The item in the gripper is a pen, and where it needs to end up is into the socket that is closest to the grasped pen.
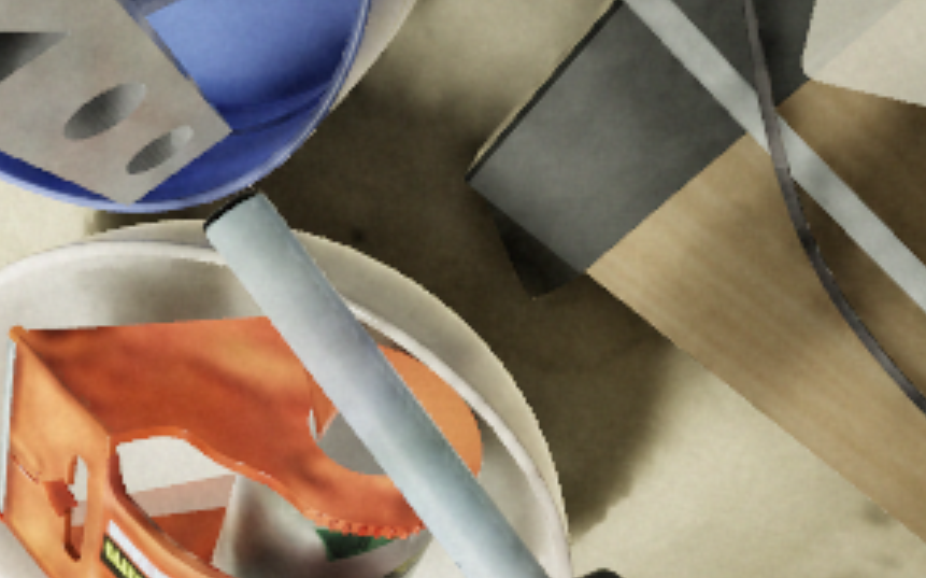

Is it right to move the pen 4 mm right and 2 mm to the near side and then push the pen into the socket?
No. That move goes the wrong way. Tilt the pen's tail end 4° to the near side, pivoting on its leading end. Move the pen 4 mm left and 2 mm to the near side. Then slide it straight in.
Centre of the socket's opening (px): (105, 111)
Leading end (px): (229, 206)
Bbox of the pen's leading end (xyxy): [199, 186, 259, 227]
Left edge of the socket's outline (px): (65, 138)
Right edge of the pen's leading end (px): (259, 186)
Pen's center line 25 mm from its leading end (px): (355, 373)
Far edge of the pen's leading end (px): (232, 211)
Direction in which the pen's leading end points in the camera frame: [-0.58, -0.81, -0.11]
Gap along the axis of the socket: 17 mm
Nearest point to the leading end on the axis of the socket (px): (195, 226)
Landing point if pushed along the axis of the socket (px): (142, 95)
